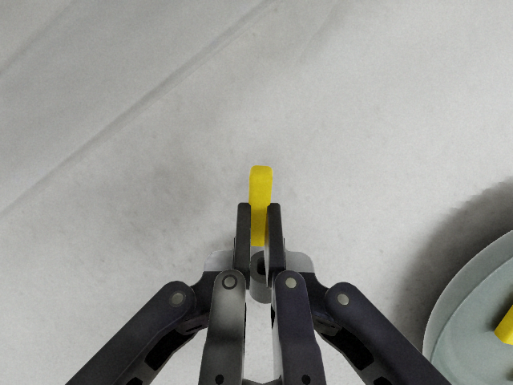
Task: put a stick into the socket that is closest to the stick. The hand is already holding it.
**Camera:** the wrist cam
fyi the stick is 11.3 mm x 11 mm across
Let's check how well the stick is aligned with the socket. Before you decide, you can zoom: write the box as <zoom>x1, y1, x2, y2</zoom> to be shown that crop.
<zoom>190, 200, 300, 310</zoom>
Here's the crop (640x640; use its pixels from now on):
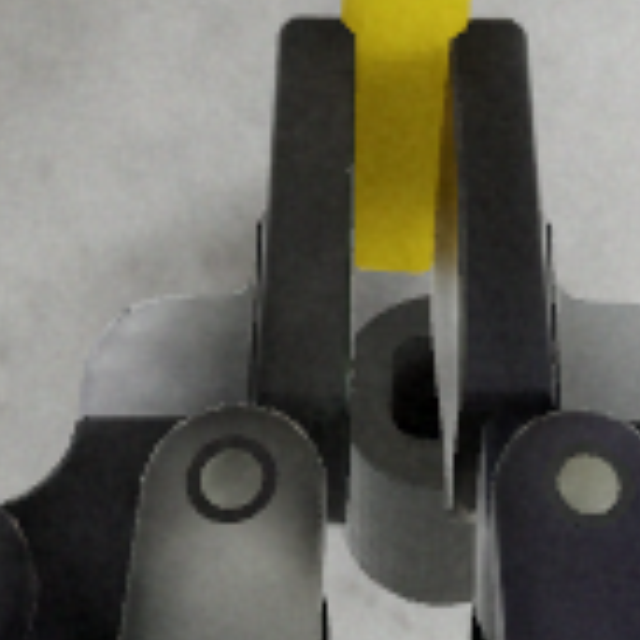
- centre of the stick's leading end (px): [392, 238]
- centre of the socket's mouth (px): [447, 386]
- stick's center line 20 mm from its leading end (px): [400, 107]
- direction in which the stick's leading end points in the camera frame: [-0.03, 0.74, 0.67]
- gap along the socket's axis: 28.6 mm
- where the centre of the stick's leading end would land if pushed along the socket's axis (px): [389, 393]
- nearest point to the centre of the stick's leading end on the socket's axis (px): [458, 231]
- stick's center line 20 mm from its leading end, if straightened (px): [395, 104]
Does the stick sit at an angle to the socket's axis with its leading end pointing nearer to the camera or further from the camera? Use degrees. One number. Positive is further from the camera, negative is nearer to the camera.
1
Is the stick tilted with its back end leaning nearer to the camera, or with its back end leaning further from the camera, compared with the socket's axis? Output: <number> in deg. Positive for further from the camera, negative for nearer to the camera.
-1
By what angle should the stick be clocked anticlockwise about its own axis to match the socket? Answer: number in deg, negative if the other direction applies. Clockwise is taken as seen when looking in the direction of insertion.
1
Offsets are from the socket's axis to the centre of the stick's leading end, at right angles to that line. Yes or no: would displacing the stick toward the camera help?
No
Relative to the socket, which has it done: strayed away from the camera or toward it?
toward
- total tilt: 1°
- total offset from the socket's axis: 6.9 mm
